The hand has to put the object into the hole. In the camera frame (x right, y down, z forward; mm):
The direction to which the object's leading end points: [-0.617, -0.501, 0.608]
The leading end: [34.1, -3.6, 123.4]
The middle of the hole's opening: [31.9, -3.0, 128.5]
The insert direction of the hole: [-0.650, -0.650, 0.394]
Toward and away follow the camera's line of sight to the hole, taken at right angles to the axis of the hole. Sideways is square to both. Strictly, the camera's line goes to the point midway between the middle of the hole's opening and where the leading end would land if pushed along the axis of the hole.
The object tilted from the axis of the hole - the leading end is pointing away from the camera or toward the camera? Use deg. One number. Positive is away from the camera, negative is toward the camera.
13.1
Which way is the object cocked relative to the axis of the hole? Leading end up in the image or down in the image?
Down
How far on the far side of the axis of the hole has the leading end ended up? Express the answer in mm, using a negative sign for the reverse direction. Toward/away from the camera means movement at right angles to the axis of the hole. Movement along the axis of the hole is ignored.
-3.7
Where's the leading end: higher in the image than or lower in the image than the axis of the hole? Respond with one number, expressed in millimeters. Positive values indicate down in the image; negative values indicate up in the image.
-2.8
